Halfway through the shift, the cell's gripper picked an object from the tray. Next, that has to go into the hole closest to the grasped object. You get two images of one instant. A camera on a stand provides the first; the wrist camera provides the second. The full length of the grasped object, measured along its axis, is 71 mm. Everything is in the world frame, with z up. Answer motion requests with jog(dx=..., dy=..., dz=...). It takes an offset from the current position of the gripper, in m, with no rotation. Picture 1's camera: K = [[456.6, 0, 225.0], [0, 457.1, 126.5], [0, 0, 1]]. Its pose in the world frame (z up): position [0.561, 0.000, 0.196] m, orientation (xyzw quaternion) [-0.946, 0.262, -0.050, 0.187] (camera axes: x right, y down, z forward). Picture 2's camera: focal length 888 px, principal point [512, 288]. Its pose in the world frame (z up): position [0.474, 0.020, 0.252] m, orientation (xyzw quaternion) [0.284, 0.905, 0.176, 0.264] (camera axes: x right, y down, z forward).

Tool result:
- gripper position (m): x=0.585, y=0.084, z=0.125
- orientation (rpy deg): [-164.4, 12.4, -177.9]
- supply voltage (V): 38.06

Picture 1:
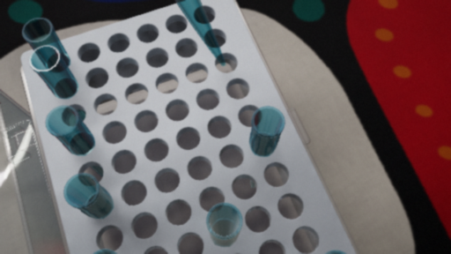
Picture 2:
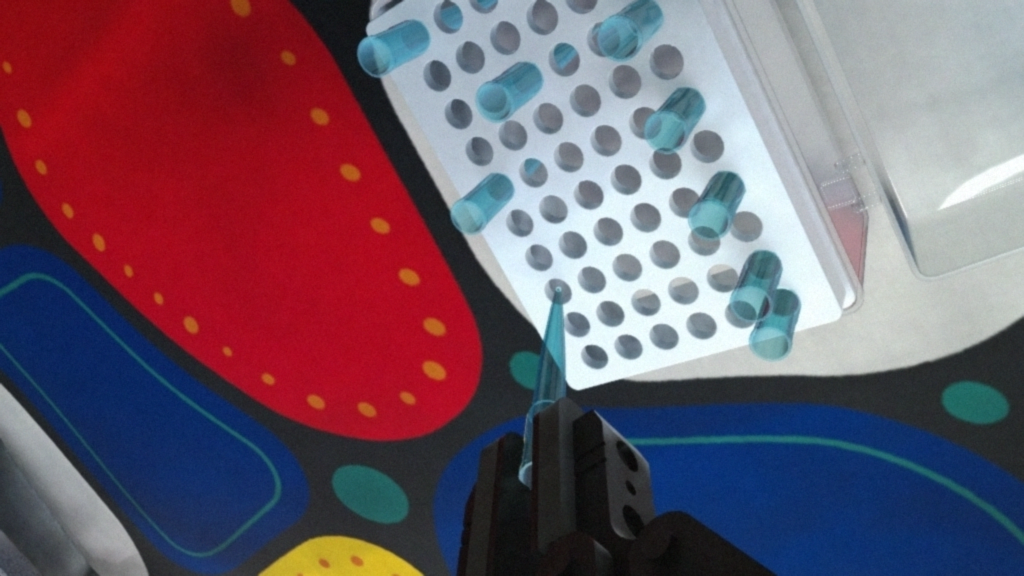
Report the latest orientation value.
[-164.4, 12.4, -177.9]
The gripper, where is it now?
x=0.585, y=0.084, z=0.125
